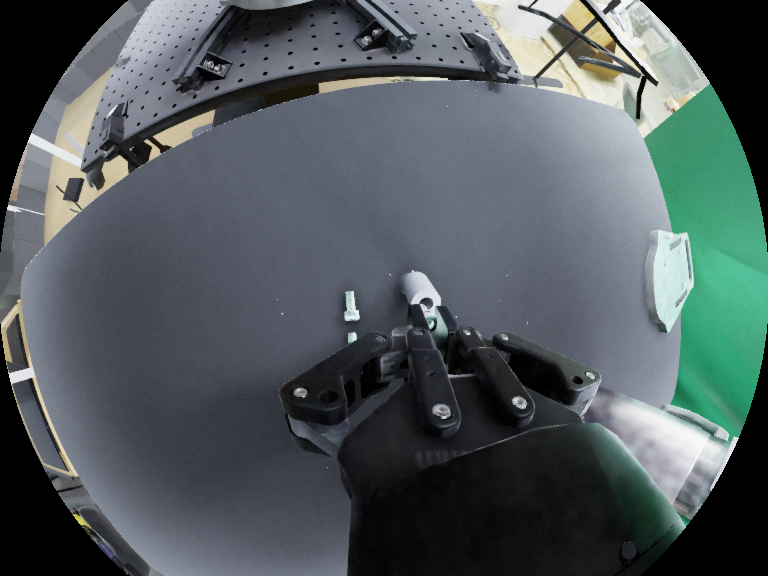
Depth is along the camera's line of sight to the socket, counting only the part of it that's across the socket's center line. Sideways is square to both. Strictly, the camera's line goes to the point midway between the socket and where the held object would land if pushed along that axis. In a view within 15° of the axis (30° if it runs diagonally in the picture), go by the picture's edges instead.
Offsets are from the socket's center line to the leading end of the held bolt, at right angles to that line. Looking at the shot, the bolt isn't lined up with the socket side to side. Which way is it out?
Left

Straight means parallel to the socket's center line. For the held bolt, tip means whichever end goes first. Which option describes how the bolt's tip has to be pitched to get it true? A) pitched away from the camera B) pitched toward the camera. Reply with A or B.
B

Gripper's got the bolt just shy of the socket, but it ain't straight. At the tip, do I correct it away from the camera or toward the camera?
Toward
